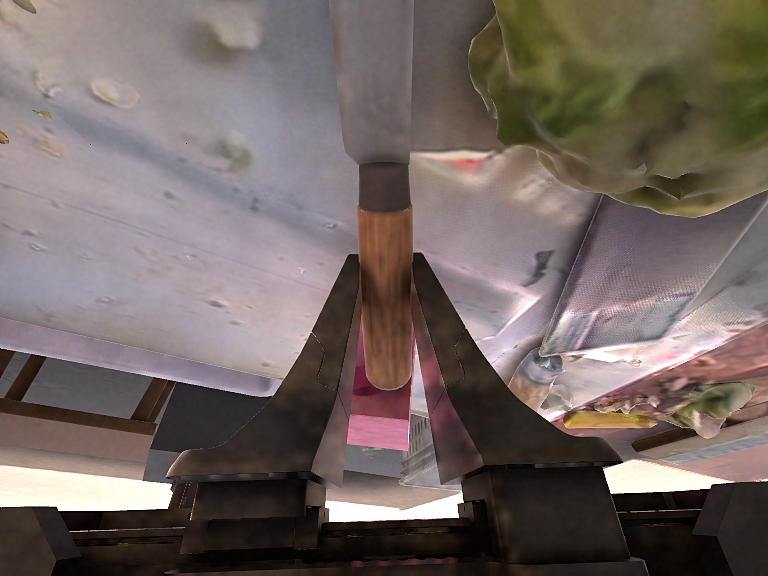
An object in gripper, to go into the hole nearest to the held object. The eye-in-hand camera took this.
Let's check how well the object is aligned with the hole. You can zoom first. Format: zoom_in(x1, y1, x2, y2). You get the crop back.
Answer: zoom_in(330, 250, 500, 420)
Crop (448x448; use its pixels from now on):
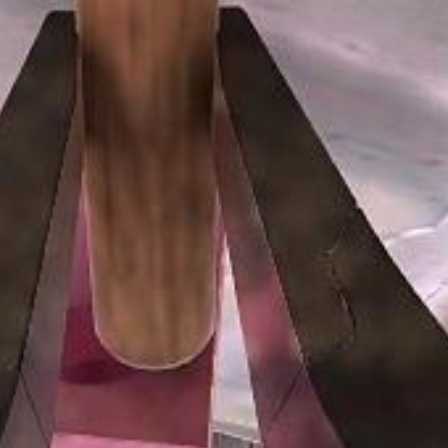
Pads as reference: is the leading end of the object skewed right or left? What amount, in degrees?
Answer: right, 1.2 degrees
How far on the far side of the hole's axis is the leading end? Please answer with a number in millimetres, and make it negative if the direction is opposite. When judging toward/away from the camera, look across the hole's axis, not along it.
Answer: -2.3
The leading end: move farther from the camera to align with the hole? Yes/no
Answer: yes
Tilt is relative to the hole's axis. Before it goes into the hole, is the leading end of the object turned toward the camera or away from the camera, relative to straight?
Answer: toward
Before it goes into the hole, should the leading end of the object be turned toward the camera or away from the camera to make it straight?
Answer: away
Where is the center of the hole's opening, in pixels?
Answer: [91, 343]
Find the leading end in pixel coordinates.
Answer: [155, 339]
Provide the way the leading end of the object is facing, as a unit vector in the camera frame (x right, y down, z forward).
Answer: [0.02, 0.72, 0.70]
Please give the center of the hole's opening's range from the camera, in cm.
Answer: 18.2 cm
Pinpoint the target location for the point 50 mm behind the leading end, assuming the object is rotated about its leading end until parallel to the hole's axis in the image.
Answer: [144, 166]
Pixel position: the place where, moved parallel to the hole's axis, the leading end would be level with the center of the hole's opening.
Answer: [155, 346]
